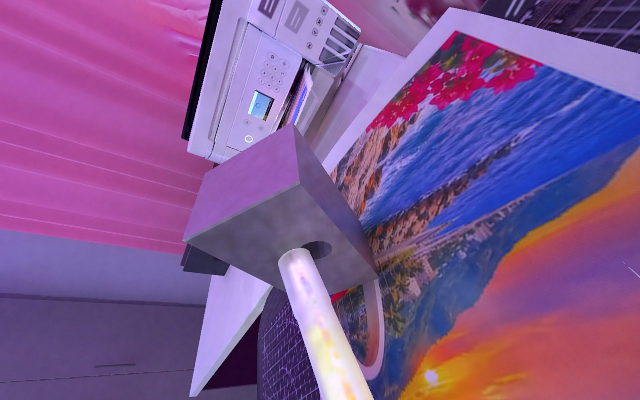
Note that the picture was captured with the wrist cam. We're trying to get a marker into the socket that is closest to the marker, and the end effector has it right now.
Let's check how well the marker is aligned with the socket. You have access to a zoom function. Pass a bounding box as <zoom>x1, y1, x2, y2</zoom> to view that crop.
<zoom>190, 180, 410, 400</zoom>
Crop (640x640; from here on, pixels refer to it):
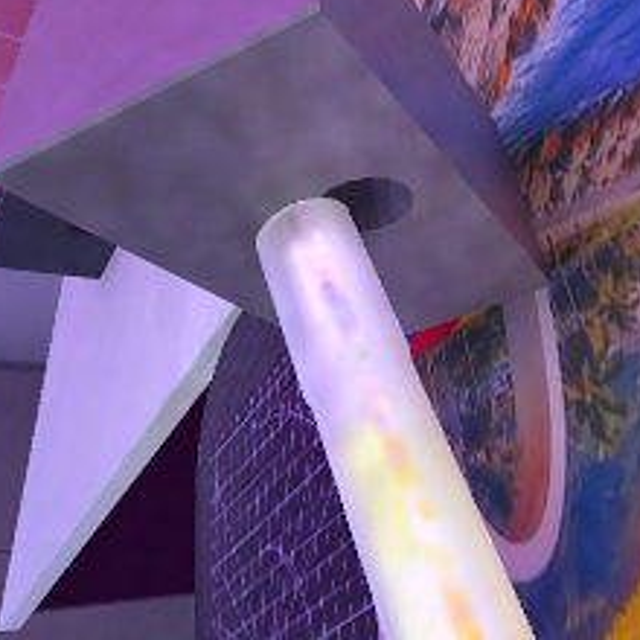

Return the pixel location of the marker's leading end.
(300, 223)

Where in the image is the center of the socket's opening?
(364, 206)

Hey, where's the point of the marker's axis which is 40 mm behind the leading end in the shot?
(420, 539)

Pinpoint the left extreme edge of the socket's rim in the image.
(314, 212)

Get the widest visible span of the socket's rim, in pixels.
99 px

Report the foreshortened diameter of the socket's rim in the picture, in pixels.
52 px

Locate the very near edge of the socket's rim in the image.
(363, 177)

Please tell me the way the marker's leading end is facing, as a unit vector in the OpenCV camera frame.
[-0.39, -0.64, 0.67]

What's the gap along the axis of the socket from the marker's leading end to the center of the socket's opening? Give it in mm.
2.1 mm

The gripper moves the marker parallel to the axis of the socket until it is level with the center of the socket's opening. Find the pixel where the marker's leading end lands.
(299, 210)

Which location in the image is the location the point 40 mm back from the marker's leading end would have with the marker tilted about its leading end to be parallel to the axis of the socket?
(323, 575)

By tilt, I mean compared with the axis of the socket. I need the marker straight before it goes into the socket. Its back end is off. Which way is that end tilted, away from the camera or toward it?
Toward the camera.

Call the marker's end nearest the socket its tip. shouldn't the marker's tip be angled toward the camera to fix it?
yes

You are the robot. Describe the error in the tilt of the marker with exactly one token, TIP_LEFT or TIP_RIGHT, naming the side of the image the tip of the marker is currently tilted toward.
TIP_LEFT

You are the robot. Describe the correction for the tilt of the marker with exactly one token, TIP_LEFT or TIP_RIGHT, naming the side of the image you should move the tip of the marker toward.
TIP_RIGHT

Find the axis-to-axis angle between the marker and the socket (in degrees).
14.7 degrees
